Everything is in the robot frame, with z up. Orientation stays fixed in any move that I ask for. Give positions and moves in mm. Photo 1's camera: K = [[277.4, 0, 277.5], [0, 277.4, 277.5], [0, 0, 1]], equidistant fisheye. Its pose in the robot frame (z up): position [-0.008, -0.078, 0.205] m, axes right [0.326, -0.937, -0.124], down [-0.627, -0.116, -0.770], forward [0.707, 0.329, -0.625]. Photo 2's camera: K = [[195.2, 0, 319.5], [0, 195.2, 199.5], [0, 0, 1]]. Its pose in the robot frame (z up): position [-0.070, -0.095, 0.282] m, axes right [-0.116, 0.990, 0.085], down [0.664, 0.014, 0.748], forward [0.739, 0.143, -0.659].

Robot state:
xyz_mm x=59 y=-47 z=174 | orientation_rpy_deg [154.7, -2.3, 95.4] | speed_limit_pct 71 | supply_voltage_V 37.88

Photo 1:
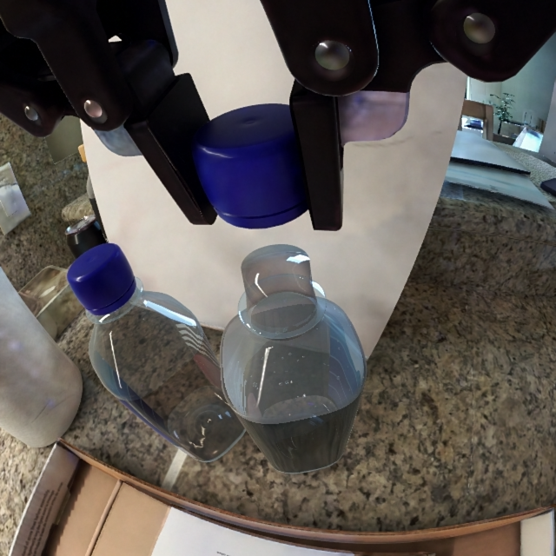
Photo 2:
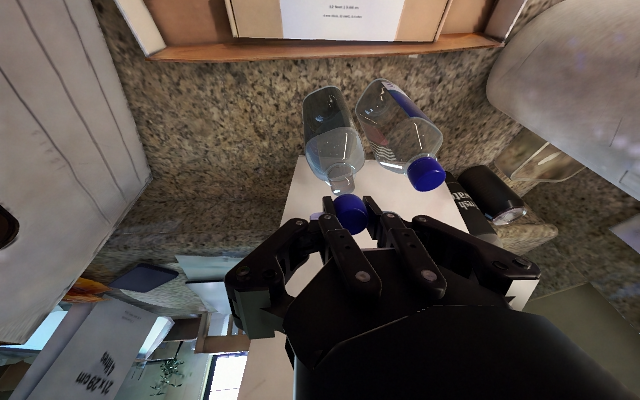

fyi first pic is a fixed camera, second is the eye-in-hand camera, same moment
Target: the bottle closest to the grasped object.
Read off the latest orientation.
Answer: [154.7, -2.3, 95.4]
